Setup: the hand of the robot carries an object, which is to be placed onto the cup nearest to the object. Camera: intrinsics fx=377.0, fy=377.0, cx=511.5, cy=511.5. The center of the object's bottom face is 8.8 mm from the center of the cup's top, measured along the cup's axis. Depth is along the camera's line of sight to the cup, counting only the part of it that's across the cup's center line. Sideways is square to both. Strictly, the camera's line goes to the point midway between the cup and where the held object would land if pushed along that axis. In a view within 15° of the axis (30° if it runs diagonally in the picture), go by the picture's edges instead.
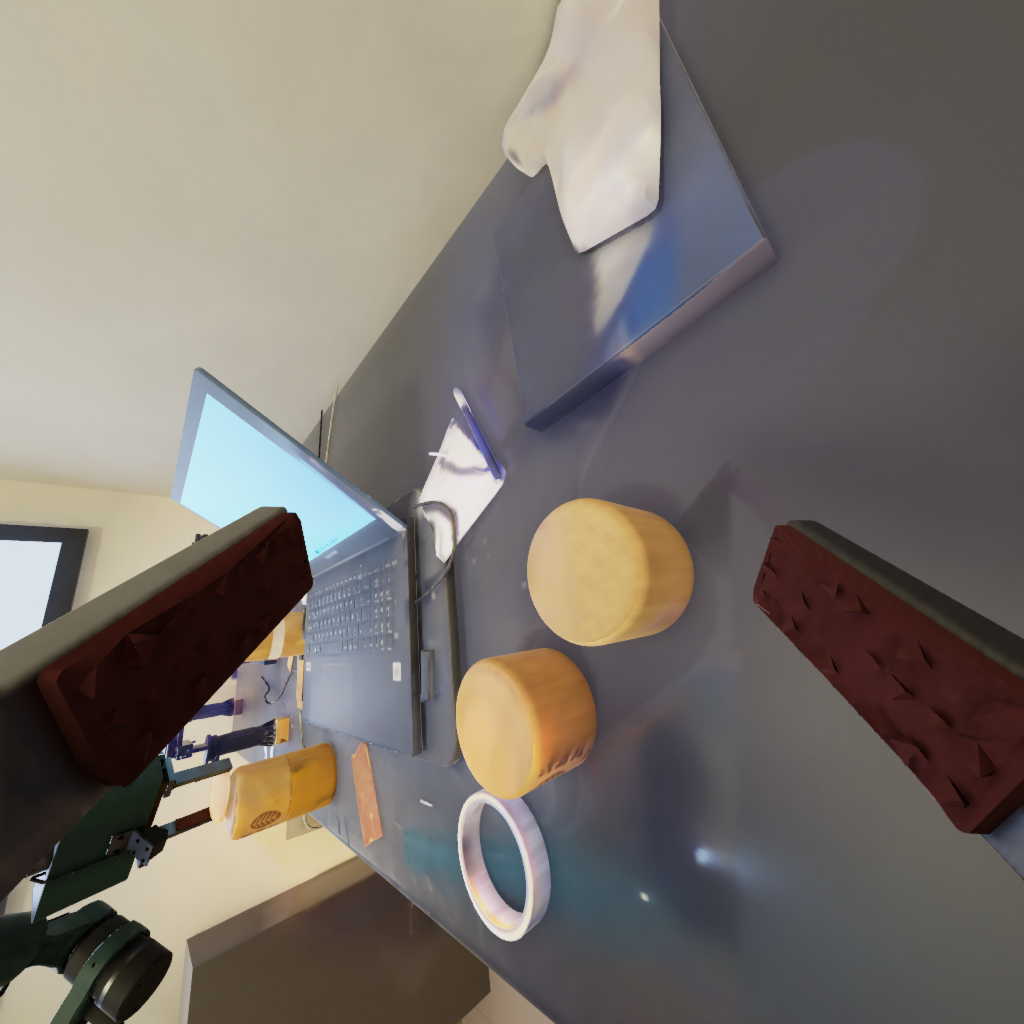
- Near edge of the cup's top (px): (235, 803)
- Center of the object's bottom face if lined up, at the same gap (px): (222, 807)
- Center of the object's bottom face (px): (220, 791)
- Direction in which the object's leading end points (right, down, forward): [0.61, 0.19, 0.77]
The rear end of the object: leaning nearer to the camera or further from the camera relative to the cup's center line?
Nearer
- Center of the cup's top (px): (230, 804)
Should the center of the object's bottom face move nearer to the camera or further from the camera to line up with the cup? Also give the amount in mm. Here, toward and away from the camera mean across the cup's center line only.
Unclear from this view: somewhere between 22.0 mm nearer and 8.0 mm further. I'd look again from closer, or from another side.
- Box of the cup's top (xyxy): [225, 773, 235, 837]
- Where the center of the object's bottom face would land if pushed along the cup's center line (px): (228, 789)
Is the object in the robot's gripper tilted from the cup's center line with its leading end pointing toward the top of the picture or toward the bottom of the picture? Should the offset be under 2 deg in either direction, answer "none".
none
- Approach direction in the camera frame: [0.73, 0.12, 0.67]
